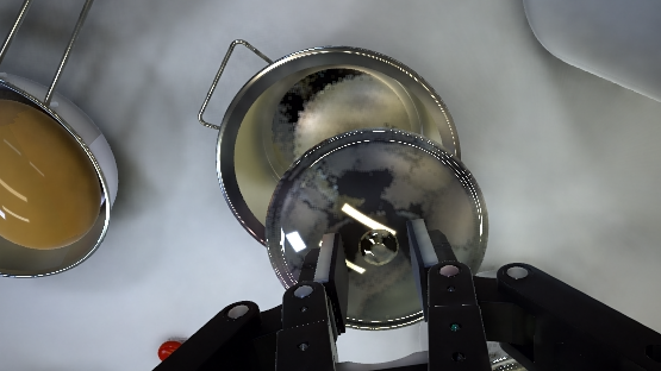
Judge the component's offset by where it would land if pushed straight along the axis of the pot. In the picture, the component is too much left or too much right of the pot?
Too much right
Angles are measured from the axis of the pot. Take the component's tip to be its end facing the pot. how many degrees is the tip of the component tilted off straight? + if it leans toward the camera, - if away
-8°
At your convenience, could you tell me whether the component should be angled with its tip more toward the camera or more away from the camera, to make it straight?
Toward
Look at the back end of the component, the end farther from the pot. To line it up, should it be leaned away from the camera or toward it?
Away
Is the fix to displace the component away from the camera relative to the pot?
No
